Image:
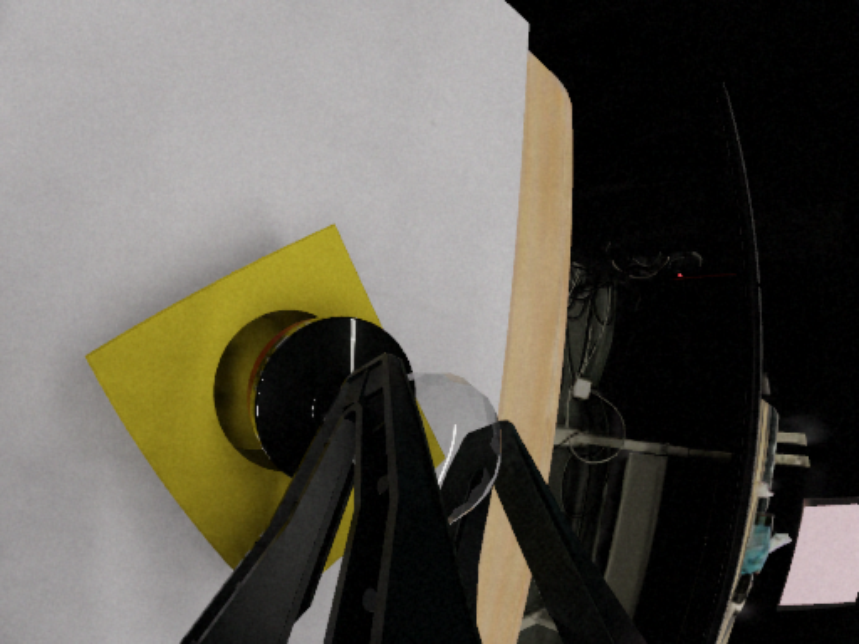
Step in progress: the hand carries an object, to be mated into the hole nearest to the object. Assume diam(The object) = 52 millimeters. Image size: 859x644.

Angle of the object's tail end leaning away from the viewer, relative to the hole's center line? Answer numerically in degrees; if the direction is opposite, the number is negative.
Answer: -3
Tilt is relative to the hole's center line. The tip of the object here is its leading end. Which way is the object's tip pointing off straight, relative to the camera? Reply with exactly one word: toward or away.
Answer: away
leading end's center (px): x=321, y=394
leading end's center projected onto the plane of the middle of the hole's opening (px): x=314, y=393
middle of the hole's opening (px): x=292, y=391
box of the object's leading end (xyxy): [246, 318, 387, 466]
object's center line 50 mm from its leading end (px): x=405, y=440
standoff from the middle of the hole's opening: 5.1 mm
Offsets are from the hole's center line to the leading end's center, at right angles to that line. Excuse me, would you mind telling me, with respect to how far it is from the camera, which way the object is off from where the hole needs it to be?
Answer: Too far from the camera
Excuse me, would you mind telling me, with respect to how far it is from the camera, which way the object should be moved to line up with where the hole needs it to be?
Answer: Nearer the camera
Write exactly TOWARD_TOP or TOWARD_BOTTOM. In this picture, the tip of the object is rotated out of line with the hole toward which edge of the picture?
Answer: TOWARD_TOP
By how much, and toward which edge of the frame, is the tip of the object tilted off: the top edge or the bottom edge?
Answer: 8° toward the top edge
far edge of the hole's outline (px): x=360, y=404
